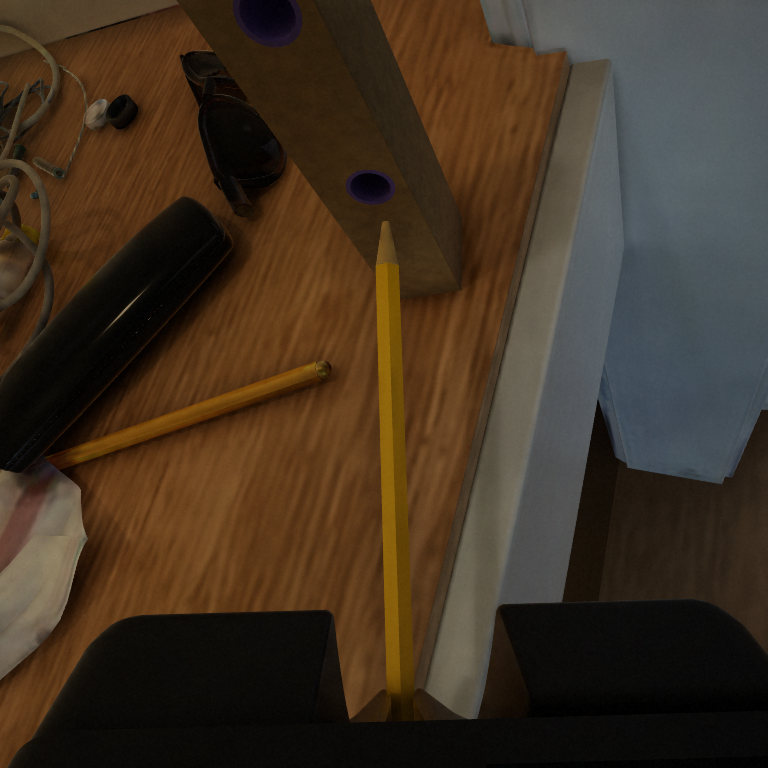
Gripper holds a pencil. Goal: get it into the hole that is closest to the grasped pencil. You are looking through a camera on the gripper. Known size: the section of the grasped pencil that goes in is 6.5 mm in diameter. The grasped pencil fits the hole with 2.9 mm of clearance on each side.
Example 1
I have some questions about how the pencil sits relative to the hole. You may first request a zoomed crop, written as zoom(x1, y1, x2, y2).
zoom(300, 130, 510, 340)
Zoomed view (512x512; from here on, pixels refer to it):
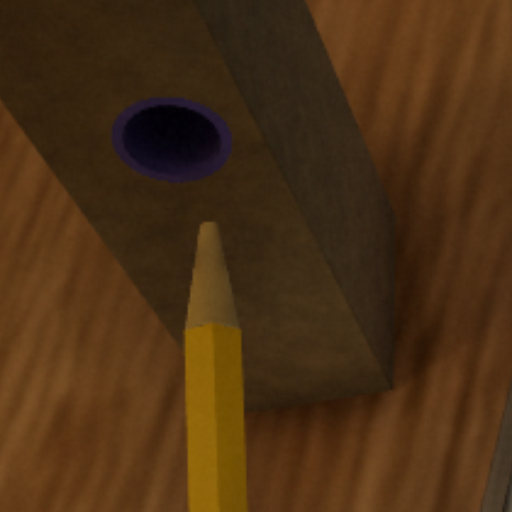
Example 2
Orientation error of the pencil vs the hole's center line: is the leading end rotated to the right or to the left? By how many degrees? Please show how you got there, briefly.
Leading end at [208, 225]
20 mm back along its center line: [213, 378]
If it were straight, that would be at [197, 365]
The difference has a component of 17.4 px to the right
At about 8.55 px/mm, that's 17.4 / 8.55 = 2.0 mm
Its tail end leans asin(2.0 / 20) = 6° that way, so its leading end points to the left
=> 6° left
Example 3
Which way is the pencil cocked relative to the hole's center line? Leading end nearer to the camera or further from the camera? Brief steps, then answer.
Leading end at [208, 225]
20 mm back along its center line: [213, 378]
If it were straight, that would be at [197, 365]
The difference has a component of 13.8 px further from the camera
At about 4.68 px/mm, that's 13.8 / 4.68 = 2.9 mm
Its tail end leans asin(2.9 / 20) = 8° that way, so its leading end points nearer to the camera
=> nearer
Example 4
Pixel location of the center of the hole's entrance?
[171, 141]
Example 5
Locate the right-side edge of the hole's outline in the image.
[221, 146]
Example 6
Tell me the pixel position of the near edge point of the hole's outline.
[174, 105]
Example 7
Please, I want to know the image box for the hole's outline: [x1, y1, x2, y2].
[122, 105, 221, 174]
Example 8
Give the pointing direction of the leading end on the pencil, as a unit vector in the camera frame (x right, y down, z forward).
[-0.03, -0.97, 0.24]
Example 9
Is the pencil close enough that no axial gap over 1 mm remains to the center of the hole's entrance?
no
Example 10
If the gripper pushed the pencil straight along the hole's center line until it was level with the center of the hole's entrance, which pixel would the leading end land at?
[214, 150]
